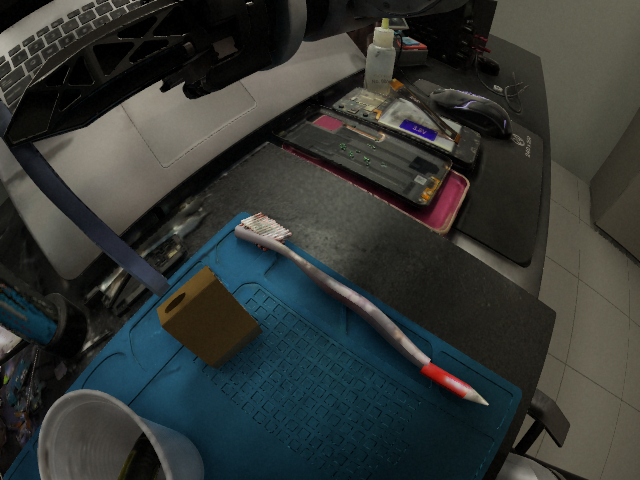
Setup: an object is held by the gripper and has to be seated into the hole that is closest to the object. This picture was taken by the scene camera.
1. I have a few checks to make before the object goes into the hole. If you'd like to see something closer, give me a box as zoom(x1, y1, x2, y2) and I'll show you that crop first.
zoom(110, 220, 230, 340)
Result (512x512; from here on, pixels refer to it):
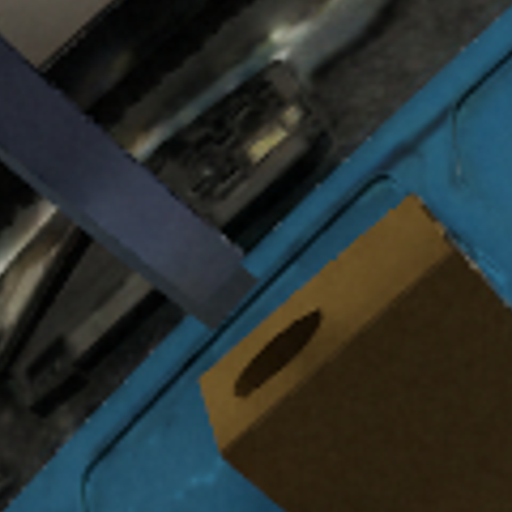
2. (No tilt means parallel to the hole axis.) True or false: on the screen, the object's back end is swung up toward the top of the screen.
False
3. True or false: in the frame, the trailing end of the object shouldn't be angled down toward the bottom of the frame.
True
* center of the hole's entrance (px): [277, 353]
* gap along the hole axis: 9.4 mm
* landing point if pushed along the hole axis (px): [289, 357]
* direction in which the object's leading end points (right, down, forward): [0.39, 0.64, 0.66]
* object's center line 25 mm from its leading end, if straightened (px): [81, 138]
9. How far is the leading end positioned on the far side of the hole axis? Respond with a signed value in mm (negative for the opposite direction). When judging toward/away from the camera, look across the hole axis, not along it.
-2.7
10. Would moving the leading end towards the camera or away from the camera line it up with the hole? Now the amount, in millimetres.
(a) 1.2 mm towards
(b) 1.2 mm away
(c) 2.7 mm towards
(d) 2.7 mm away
d
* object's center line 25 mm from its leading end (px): [67, 159]
